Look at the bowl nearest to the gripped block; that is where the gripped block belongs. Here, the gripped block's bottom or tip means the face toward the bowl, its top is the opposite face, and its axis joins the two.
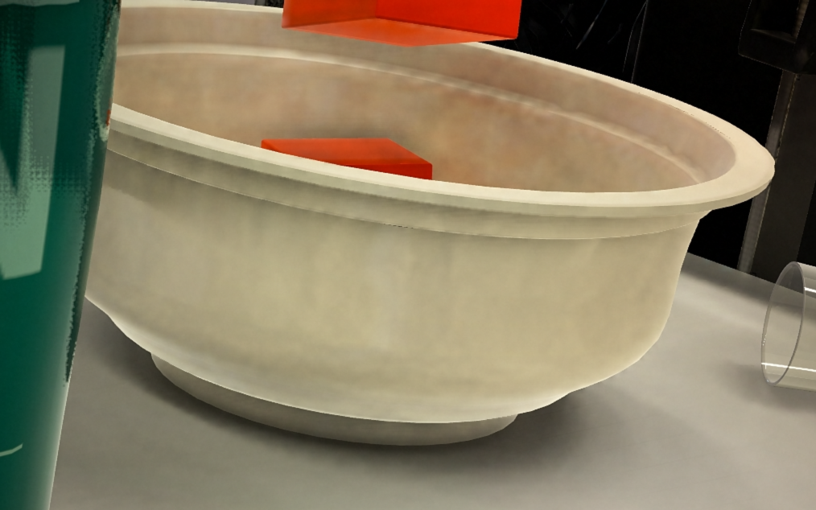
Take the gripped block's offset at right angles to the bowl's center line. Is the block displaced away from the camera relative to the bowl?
Yes
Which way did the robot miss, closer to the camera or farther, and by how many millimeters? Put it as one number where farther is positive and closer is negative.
+13 mm
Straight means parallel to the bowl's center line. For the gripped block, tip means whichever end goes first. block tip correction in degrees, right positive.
-3
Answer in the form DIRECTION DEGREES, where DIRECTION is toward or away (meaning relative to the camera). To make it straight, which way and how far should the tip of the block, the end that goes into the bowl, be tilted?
away 14
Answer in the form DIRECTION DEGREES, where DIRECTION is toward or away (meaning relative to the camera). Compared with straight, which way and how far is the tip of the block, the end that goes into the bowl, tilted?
toward 14
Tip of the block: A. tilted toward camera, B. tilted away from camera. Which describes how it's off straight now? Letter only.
A
